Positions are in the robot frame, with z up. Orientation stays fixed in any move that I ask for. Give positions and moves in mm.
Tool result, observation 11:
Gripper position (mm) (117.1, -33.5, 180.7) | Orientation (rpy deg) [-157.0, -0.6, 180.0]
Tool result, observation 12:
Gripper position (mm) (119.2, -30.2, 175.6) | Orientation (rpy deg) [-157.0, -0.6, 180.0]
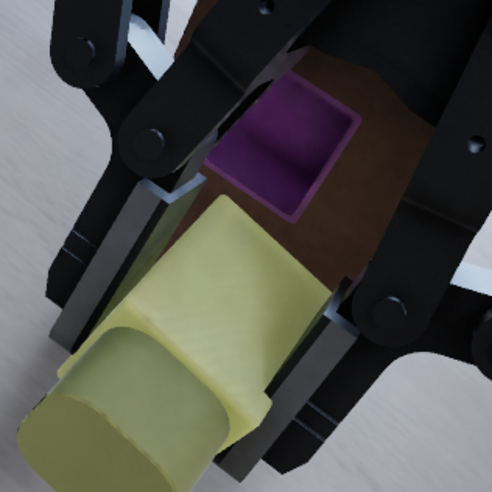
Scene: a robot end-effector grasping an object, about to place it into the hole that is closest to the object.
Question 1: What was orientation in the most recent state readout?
[-157.0, -0.6, 180.0]

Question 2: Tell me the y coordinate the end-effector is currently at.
-30.2

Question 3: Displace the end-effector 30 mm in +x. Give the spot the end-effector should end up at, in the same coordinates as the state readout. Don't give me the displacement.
(149.2, -30.2, 175.6)

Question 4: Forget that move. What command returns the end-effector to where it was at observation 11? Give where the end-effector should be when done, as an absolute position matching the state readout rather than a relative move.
(117.1, -33.5, 180.7)
